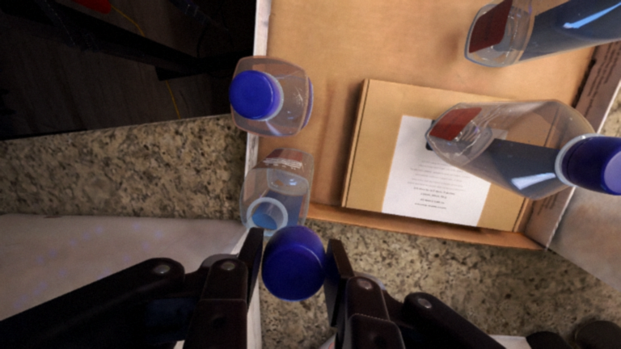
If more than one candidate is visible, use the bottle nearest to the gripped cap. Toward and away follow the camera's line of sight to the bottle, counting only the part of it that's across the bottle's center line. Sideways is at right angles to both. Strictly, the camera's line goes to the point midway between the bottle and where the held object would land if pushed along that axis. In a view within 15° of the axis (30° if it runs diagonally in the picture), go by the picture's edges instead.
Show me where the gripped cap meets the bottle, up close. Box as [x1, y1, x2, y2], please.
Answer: [220, 150, 410, 340]
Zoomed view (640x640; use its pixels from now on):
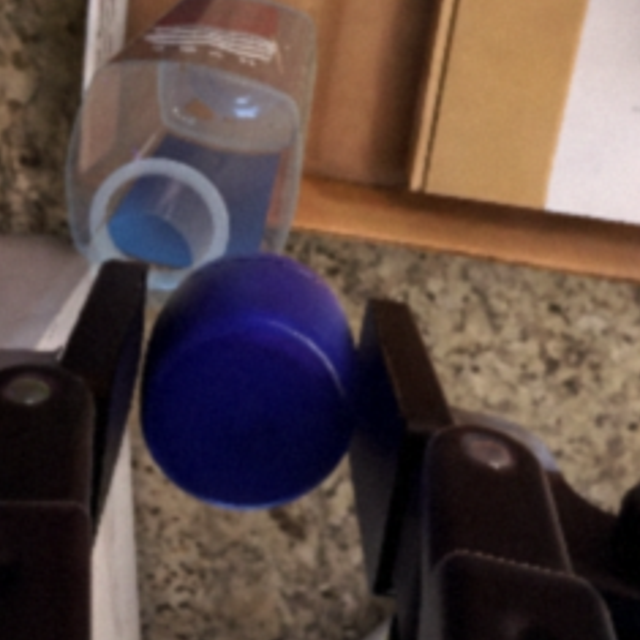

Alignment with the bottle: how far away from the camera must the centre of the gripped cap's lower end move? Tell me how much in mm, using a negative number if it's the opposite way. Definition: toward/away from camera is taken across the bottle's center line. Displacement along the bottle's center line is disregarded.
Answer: 20

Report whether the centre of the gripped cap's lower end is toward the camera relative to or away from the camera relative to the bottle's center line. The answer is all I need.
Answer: toward

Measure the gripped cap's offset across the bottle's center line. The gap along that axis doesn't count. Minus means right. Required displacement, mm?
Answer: 24 mm

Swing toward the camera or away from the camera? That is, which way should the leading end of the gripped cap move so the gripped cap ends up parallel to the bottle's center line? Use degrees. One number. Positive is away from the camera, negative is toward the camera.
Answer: -6

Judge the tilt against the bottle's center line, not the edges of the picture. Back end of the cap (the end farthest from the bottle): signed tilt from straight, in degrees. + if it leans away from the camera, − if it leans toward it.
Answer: -6°

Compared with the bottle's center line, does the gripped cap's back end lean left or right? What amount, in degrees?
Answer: right, 3 deg

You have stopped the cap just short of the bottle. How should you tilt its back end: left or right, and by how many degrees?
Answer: Left, 3°

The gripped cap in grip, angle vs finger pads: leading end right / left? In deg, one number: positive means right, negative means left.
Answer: 0
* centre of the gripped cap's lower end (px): [253, 339]
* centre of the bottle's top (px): [140, 261]
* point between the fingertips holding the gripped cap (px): [254, 337]
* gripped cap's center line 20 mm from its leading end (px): [248, 411]
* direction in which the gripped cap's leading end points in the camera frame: [-0.03, -0.19, 0.98]
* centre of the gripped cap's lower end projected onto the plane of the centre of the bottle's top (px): [276, 218]
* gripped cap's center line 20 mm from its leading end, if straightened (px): [237, 421]
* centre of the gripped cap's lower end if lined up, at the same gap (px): [72, 393]
